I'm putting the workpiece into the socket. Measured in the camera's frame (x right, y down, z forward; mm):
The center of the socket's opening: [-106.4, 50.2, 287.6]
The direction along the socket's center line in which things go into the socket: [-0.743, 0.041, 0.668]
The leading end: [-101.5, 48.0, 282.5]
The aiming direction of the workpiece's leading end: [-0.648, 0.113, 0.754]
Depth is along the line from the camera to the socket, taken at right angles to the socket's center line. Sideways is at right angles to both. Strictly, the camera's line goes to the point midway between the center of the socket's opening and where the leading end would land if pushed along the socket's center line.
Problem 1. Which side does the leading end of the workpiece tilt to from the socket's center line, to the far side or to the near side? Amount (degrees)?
Far side, 8.2 degrees
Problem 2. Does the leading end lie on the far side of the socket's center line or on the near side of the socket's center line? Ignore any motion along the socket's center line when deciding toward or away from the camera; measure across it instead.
Near side
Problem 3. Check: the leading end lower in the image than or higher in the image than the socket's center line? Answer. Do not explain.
Higher
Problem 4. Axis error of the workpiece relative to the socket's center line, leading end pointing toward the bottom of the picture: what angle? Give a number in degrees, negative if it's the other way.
2.1
